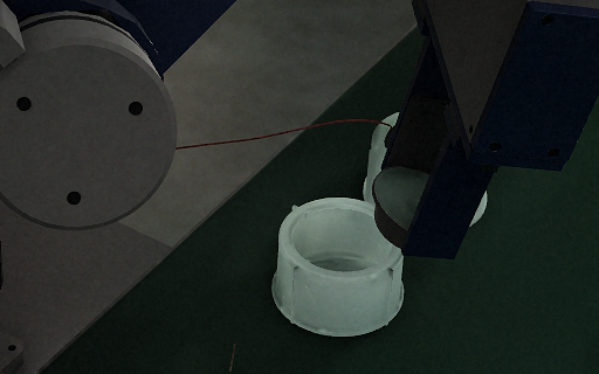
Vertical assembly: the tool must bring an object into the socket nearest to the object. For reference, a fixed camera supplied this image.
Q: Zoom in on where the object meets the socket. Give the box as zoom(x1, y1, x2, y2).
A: zoom(200, 0, 560, 360)
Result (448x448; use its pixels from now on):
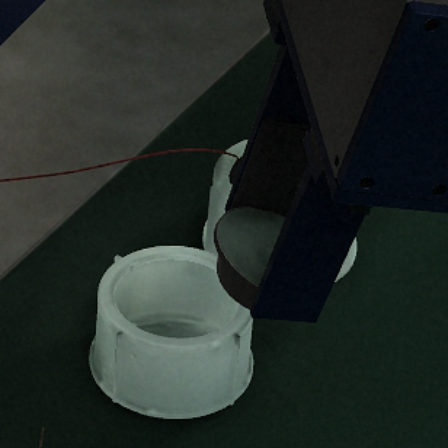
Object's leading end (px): (253, 287)
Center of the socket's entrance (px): (176, 295)
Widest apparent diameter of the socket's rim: 125 px
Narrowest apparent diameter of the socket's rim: 82 px
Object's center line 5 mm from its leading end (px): (258, 278)
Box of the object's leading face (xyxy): [215, 257, 290, 317]
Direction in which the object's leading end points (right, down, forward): [-0.40, 0.70, 0.59]
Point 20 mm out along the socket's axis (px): (179, 256)
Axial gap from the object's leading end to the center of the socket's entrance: 5.2 mm
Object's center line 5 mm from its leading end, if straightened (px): (254, 277)
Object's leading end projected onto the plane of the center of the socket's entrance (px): (252, 296)
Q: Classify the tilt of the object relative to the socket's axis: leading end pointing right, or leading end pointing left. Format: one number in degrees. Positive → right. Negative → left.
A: -21
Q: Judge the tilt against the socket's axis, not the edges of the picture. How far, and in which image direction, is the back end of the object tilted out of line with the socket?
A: 21° to the right
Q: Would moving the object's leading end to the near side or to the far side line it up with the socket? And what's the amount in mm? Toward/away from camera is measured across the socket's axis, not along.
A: 3.3 mm to the near side
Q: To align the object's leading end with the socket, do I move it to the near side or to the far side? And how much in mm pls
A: 3.3 mm to the near side
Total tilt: 21°
